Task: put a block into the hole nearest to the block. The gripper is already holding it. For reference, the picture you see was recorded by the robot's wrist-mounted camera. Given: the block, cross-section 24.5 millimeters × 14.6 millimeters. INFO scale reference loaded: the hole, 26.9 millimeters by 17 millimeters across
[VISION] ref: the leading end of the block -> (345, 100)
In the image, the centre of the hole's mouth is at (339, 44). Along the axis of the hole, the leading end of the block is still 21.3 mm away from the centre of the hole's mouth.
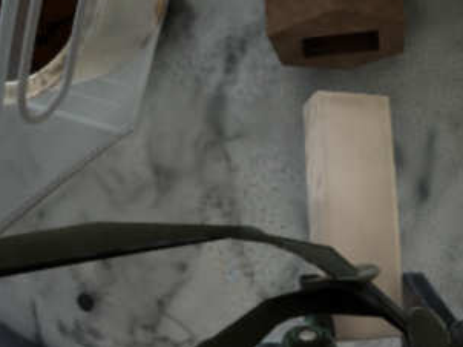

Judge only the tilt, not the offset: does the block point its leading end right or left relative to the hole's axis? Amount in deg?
right, 1.2°
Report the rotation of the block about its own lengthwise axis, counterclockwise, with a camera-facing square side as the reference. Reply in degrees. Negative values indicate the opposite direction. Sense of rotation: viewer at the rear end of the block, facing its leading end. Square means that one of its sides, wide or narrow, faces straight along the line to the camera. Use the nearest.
-22.7
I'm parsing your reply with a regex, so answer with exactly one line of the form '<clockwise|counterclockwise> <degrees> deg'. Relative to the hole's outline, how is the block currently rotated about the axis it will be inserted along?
clockwise 25.9 deg
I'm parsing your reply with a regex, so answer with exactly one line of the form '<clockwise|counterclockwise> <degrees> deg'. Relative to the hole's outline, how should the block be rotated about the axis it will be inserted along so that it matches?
counterclockwise 25.9 deg
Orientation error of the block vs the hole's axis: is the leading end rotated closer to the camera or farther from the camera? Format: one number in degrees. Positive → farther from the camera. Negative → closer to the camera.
1.1
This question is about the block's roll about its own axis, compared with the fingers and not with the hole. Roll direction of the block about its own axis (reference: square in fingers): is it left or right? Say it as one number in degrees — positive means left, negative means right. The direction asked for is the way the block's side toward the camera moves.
-13.0
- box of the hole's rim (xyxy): [296, 30, 379, 58]
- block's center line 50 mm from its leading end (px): (355, 255)
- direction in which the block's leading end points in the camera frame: [-0.04, -1.00, 0.04]
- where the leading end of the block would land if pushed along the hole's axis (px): (339, 41)
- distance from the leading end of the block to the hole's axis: 3.0 mm
